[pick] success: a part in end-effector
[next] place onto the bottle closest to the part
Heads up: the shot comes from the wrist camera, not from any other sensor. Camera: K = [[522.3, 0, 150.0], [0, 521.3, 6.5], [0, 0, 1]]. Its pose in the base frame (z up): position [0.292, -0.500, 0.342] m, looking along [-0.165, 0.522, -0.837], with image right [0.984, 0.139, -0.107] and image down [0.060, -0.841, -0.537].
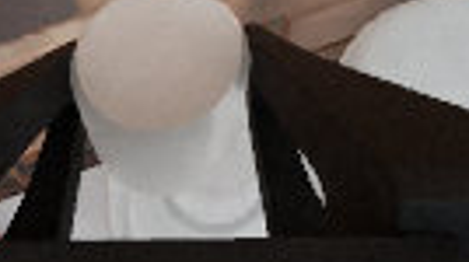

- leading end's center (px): (166, 116)
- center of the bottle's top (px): (213, 140)
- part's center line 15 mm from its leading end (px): (162, 86)
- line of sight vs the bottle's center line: 18°
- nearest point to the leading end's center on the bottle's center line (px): (213, 113)
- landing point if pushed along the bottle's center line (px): (172, 142)
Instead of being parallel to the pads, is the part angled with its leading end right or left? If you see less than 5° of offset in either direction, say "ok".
ok
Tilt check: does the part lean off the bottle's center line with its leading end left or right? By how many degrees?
2° left
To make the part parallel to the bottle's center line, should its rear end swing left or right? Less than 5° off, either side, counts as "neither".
neither
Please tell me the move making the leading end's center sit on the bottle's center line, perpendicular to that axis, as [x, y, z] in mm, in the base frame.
[11.0, 1.8, 0.0]
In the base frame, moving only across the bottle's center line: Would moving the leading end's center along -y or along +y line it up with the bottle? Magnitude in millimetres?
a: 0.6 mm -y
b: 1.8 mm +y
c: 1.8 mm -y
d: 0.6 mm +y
b
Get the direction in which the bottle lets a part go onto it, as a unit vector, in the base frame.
[0.00, 0.00, -1.00]
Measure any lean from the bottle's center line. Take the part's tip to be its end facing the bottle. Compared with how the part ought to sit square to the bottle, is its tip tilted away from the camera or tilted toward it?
Toward it
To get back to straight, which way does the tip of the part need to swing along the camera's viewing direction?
Away from the camera
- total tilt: 5°
